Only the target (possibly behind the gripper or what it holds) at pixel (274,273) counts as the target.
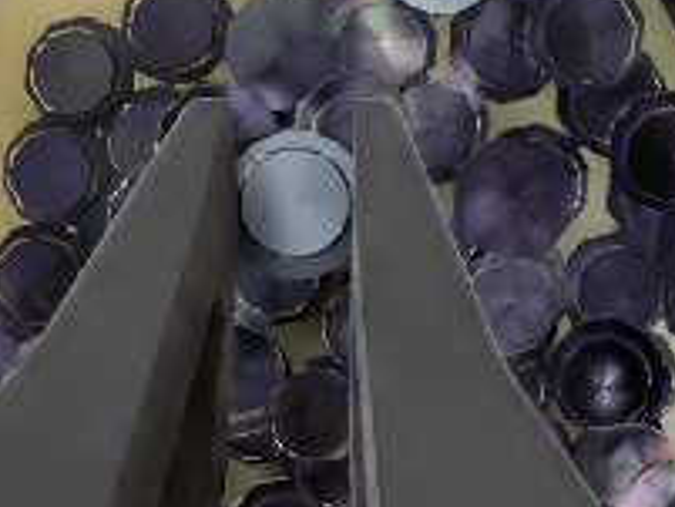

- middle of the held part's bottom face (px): (296, 206)
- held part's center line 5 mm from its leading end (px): (294, 202)
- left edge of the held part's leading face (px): (222, 205)
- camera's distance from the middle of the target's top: 13.2 cm
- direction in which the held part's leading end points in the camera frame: [0.10, 0.07, 0.99]
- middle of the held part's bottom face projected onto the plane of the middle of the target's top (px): (304, 191)
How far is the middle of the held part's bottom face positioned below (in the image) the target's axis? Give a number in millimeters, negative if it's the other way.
-9
